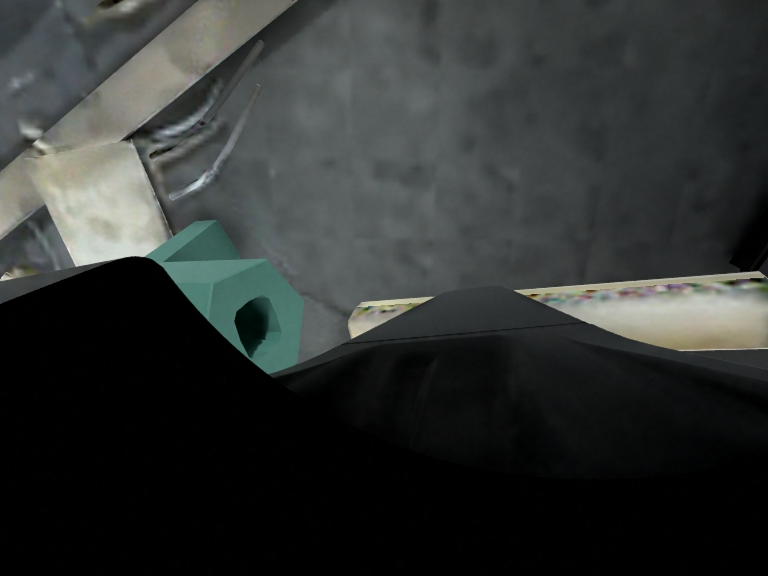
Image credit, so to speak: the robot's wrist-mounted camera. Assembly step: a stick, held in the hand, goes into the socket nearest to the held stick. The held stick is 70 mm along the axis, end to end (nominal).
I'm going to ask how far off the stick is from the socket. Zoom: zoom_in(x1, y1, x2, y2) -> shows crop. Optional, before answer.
zoom_in(200, 210, 400, 410)
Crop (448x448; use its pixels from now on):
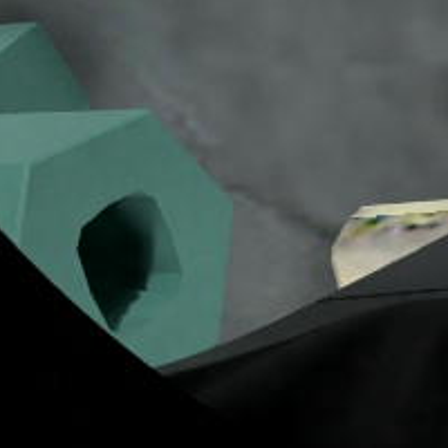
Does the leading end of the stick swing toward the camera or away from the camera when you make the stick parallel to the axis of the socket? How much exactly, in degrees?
away, 9°
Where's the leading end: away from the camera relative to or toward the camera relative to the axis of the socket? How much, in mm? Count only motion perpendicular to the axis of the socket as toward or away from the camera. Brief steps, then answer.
Leading end at (351, 269), socket at (132, 263)
Gap along the axis ≈ 21.3 mm
Pushed straight in, it lands at (190, 257)
Its miss has a component of 56.6 px away from the camera
Scale that way ≈ 7.36 px/mm
Offset = 56.6 / 7.36 = 7.7 mm
Final answer: away, 7.7 mm
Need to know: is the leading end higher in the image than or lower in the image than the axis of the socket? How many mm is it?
higher, 1.1 mm
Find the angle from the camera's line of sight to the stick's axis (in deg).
62°
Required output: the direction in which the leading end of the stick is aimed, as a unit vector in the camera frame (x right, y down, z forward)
[-0.91, 0.08, 0.41]
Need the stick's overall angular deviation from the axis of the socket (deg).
11°
